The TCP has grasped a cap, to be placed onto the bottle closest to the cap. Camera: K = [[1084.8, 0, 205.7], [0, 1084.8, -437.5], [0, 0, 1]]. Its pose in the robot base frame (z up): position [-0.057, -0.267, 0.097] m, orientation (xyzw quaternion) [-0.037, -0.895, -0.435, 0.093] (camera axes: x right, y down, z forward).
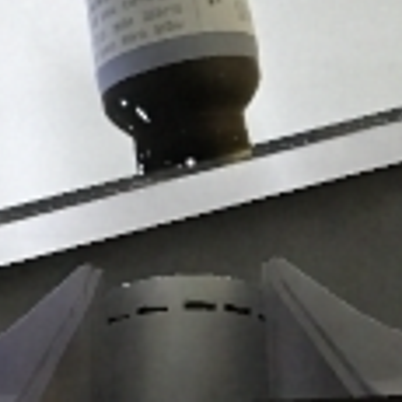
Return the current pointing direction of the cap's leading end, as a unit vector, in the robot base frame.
[-0.16, 0.17, -0.97]
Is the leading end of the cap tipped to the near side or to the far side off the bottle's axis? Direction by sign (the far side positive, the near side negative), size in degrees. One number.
10.2
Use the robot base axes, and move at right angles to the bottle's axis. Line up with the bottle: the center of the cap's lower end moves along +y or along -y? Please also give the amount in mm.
Unclear from this view: probably between 1.0 mm -y and 10.0 mm +y. A closer look or another angle would help.
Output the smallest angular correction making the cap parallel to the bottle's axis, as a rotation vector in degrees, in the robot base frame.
[-10, -10, 0]
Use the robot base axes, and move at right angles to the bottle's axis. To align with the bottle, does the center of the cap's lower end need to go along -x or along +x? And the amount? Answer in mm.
4.6 mm -x
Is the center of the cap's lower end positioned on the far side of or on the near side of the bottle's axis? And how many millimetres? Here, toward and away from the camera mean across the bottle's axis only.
Hard to tell from this view: probably between 4.0 mm to the near side and 8.0 mm to the far side. A closer look or another angle would help.
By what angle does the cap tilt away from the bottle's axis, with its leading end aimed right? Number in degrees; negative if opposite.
9.2
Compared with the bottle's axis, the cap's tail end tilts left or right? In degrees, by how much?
9.2° left
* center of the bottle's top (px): (195, 163)
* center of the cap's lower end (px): (183, 299)
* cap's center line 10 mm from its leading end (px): (184, 395)
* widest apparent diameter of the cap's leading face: 165 px
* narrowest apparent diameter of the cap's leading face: 48 px
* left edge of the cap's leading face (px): (100, 303)
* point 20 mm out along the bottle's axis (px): (225, 336)
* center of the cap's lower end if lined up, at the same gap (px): (218, 292)
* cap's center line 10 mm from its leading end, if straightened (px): (198, 395)
